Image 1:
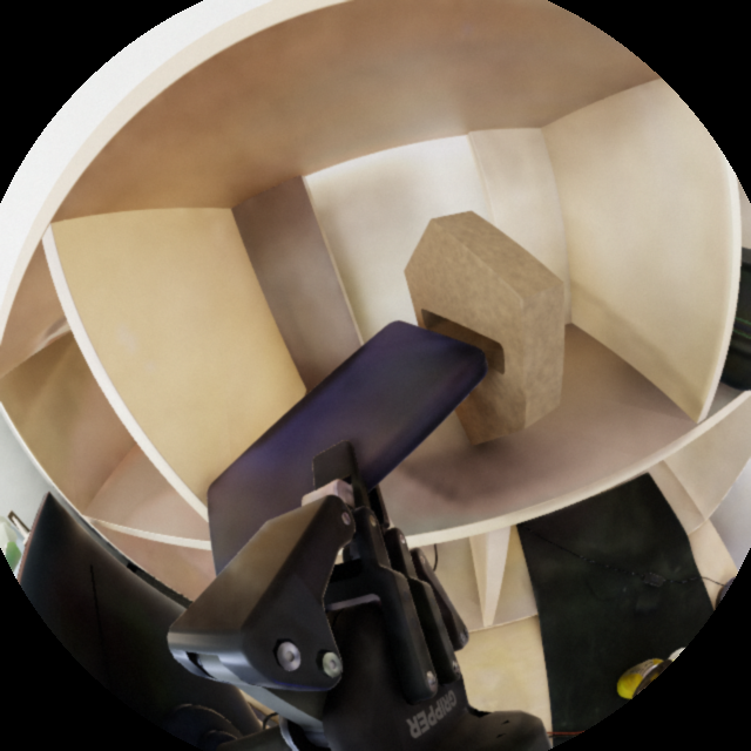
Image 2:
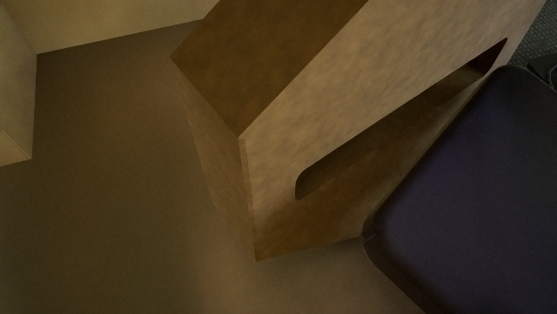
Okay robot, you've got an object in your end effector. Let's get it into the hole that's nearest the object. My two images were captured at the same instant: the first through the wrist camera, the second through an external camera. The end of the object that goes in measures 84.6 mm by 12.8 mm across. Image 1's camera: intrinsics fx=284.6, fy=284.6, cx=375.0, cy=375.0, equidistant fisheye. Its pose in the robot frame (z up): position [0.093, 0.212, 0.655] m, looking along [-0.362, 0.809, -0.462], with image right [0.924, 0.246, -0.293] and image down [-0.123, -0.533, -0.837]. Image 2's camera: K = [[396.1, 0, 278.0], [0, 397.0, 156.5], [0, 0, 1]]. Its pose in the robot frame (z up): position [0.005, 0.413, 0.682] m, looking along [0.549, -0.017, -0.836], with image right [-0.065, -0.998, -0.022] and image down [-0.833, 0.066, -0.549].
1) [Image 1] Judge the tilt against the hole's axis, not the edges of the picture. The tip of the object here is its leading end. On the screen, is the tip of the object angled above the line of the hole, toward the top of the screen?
Yes

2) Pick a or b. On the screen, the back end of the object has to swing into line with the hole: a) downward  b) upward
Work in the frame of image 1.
b

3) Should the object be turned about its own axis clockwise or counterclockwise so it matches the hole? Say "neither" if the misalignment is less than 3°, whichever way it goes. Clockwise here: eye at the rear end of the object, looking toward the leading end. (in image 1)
Counterclockwise

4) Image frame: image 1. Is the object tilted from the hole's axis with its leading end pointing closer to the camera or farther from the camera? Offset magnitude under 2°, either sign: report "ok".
Farther

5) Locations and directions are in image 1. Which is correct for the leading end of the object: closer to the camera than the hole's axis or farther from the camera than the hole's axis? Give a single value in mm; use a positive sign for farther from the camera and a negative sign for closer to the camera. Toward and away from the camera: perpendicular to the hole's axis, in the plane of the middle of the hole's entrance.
0.3

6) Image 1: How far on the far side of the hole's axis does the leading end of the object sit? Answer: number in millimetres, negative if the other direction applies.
0.3
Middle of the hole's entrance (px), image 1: [455, 334]
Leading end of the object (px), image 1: [437, 336]
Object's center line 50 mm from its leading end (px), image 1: [375, 394]
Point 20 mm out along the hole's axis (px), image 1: [426, 346]
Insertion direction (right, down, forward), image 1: [0.91, -0.39, 0.13]
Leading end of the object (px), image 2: [436, 135]
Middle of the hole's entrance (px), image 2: [409, 114]
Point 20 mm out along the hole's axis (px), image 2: [461, 157]
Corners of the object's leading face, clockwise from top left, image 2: [480, 80], [504, 58], [372, 217], [353, 230]
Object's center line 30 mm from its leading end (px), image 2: [520, 207]
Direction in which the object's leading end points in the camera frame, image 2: [-0.72, -0.68, 0.15]
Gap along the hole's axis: 11.3 mm
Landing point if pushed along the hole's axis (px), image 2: [407, 111]
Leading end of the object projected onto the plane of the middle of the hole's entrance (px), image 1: [453, 330]
